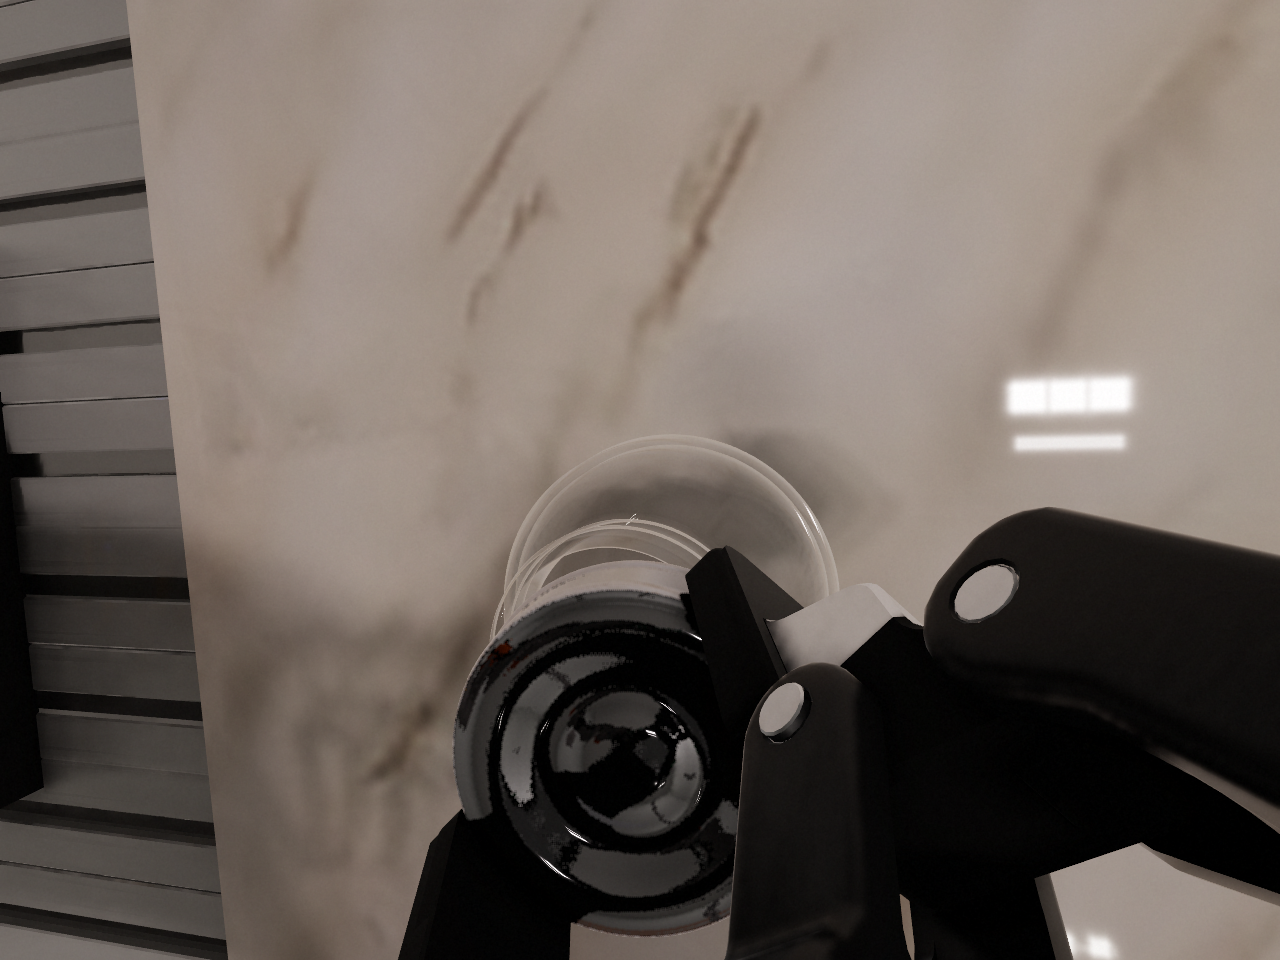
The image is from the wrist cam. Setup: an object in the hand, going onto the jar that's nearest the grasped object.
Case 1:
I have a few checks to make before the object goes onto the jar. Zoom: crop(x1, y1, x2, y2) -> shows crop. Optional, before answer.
crop(350, 320, 990, 960)
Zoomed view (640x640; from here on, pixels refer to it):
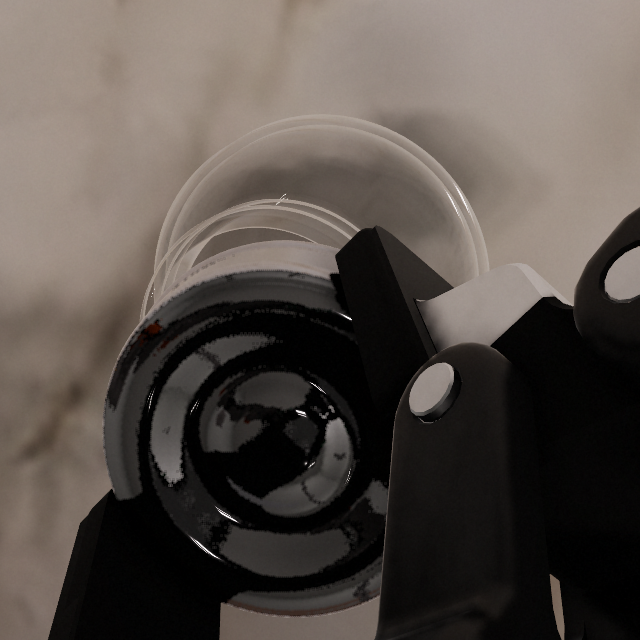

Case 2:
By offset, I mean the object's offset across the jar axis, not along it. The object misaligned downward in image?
Yes

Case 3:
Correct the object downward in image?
No

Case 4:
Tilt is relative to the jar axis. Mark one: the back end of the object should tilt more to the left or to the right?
left

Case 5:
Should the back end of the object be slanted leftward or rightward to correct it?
It should be slanted leftward.

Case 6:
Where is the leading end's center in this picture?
(290, 406)

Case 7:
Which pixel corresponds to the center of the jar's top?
(261, 348)

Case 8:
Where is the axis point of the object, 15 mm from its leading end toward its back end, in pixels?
(274, 453)

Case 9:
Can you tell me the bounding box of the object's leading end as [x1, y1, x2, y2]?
[126, 239, 464, 565]

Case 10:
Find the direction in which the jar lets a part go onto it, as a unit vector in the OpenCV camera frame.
[0.25, -0.10, 0.96]

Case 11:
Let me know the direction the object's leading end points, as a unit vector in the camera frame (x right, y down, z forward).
[0.14, -0.11, 0.98]

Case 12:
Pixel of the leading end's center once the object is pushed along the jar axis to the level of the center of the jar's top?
(310, 373)
